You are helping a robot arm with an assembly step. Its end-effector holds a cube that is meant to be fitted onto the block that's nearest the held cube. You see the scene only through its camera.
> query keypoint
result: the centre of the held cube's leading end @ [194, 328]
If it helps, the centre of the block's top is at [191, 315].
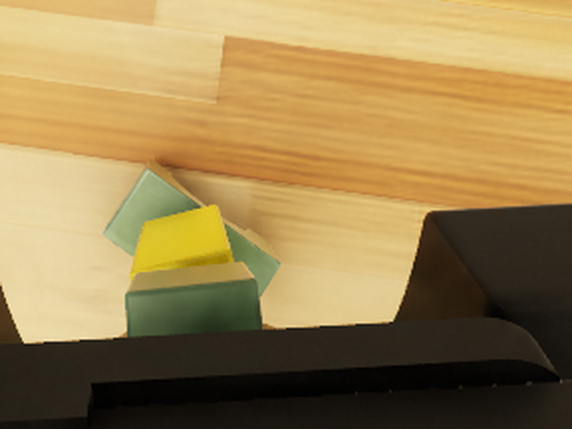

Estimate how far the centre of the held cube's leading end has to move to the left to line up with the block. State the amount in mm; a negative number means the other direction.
0.7
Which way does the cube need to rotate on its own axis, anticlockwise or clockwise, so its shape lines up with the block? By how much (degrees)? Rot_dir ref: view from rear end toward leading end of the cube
8 deg anticlockwise
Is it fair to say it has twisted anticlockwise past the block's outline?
No
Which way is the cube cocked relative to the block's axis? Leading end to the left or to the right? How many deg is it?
1 deg left
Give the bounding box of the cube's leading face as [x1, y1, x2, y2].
[133, 260, 259, 400]
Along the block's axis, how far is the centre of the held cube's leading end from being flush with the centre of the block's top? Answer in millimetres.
7.7 mm
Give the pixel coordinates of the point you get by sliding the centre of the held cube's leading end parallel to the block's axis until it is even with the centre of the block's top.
[194, 316]
